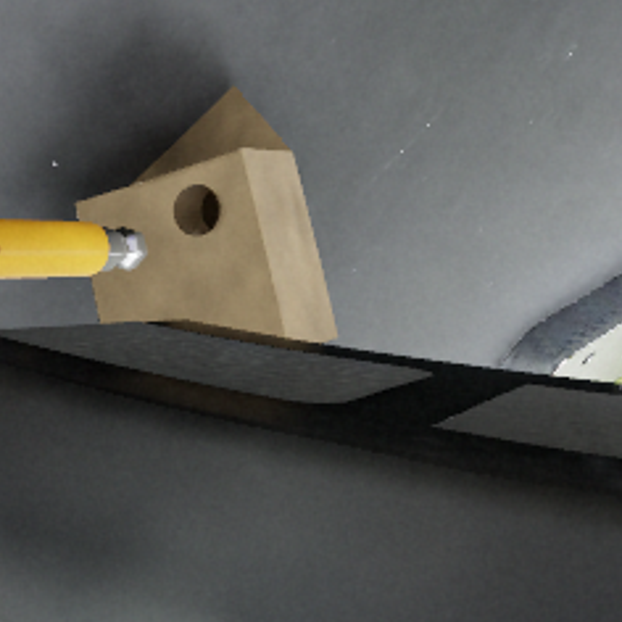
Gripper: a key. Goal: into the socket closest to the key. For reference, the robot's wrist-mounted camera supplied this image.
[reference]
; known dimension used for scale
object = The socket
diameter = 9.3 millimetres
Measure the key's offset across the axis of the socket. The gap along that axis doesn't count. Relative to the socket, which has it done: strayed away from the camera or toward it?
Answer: toward
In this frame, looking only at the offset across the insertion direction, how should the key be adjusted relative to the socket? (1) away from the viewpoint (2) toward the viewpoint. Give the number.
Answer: 1
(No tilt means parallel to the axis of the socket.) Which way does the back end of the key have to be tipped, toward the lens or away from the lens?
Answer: Toward the lens
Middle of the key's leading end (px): [133, 248]
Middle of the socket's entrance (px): [196, 210]
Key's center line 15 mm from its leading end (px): [73, 248]
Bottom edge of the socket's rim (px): [197, 236]
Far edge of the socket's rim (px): [173, 211]
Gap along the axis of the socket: 31 mm
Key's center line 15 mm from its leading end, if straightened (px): [80, 251]
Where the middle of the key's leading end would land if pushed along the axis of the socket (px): [221, 240]
